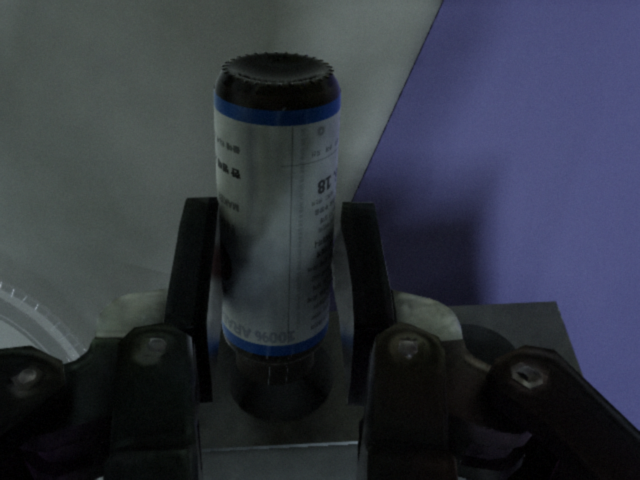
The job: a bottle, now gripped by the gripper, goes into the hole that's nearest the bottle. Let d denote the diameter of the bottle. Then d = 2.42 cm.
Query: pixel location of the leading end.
[275, 359]
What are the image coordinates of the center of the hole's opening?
[281, 374]
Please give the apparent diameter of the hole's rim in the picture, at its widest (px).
107
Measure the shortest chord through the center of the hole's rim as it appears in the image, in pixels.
89
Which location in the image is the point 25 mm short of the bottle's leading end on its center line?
[275, 270]
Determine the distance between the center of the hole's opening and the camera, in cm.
17.5 cm
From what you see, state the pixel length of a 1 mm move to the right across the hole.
4.2
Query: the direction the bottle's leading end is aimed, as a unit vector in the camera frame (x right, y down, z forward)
[-0.04, 0.86, 0.51]
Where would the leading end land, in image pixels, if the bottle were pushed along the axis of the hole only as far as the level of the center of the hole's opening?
[275, 366]
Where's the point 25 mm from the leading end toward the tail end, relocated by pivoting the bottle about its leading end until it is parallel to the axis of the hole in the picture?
[268, 289]
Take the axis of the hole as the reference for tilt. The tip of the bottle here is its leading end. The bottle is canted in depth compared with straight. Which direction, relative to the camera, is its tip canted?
Toward the camera
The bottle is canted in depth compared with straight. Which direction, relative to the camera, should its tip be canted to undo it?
Away from the camera
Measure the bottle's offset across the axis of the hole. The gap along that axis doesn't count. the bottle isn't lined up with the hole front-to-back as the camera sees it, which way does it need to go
forward, toward the camera
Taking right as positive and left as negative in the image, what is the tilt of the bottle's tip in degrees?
-4°
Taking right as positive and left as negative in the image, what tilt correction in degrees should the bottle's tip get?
4°
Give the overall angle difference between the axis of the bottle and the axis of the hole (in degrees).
15
